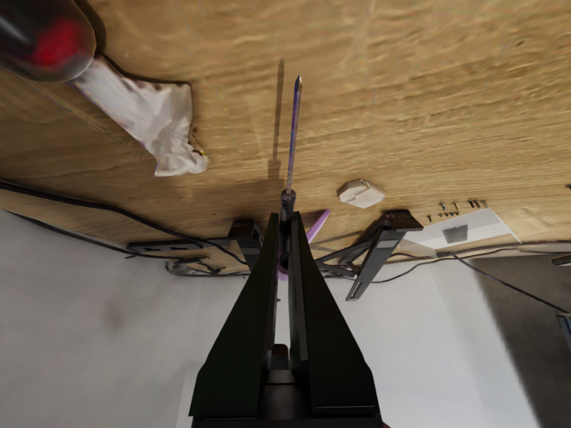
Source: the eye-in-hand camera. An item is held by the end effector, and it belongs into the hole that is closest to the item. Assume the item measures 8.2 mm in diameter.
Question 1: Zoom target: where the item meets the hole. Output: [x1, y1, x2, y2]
[230, 190, 330, 290]
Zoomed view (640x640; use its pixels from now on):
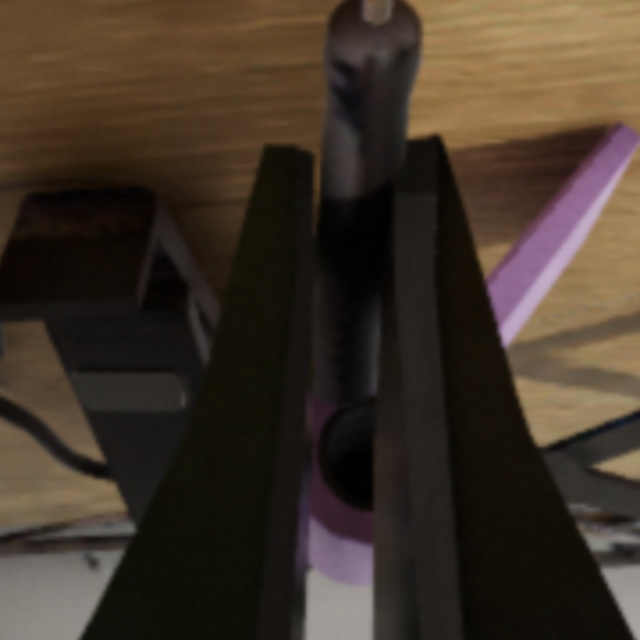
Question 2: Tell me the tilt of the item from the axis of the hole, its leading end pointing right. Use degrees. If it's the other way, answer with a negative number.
-1
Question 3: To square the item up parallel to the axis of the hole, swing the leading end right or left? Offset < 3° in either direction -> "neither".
neither
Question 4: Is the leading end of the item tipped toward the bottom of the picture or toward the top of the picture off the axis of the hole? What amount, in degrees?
12° down
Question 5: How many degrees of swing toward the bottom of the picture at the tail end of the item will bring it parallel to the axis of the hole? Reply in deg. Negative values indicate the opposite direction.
12
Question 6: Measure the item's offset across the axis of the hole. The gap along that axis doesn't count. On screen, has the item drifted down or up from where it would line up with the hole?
Up
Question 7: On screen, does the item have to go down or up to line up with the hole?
Down
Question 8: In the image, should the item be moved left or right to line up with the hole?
Right
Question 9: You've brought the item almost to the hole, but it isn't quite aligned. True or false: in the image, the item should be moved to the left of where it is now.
False
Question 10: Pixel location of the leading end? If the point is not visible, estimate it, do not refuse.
(342, 378)
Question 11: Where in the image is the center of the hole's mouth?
(374, 452)
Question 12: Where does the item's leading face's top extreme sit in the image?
(342, 347)
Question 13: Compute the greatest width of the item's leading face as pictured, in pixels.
71
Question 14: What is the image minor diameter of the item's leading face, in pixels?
63
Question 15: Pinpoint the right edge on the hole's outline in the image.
(422, 452)
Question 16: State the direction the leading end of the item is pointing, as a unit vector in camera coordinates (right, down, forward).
[-0.06, 0.64, 0.77]
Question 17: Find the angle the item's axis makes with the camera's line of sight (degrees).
29
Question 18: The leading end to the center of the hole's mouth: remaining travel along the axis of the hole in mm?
Hard to tell when looking along the axis: about 4 to 20 mm. A look from the side would settle it.
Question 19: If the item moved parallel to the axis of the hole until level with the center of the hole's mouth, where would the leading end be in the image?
(338, 411)
